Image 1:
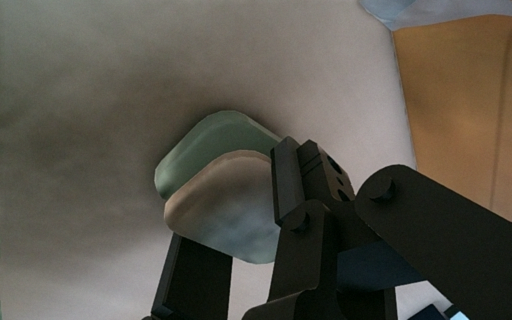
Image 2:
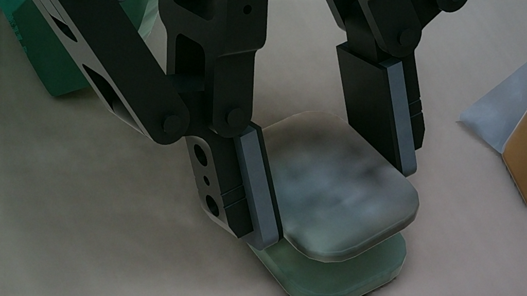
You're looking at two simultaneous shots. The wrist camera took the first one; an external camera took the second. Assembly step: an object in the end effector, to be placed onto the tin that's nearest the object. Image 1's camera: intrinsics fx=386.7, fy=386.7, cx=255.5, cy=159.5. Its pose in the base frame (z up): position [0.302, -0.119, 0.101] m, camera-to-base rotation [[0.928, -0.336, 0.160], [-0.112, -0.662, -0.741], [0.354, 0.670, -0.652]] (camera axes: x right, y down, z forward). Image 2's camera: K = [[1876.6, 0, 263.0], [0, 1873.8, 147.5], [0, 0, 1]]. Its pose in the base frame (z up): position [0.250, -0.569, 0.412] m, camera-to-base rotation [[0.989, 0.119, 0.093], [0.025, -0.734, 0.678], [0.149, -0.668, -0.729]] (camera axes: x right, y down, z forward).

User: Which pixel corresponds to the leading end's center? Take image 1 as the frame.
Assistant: (253,210)

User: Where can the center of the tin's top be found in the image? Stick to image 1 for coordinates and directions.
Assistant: (240,181)

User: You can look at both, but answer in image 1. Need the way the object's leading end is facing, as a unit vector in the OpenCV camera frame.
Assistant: [-0.19, -0.67, 0.72]

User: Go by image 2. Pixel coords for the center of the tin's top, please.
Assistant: (314,216)

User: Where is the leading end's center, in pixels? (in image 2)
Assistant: (321,188)

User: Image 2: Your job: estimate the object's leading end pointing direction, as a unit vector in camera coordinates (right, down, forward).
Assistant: [0.01, 0.72, 0.69]

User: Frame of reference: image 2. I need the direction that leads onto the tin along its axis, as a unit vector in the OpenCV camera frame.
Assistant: [-0.15, 0.67, 0.73]

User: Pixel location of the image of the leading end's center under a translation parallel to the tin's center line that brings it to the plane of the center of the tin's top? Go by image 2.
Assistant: (314,218)

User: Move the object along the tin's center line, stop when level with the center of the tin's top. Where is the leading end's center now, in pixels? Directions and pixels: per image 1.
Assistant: (240,182)

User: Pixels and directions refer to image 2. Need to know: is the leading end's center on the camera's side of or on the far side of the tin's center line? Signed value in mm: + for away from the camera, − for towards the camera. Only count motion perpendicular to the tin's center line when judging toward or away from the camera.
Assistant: -1

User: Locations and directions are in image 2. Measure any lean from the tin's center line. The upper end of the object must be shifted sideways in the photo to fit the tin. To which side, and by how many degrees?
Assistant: Right, 10°

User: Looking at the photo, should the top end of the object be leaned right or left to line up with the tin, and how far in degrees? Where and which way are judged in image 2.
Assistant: Right, 10°

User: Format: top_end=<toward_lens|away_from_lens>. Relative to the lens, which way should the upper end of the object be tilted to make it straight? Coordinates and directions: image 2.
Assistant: top_end=toward_lens
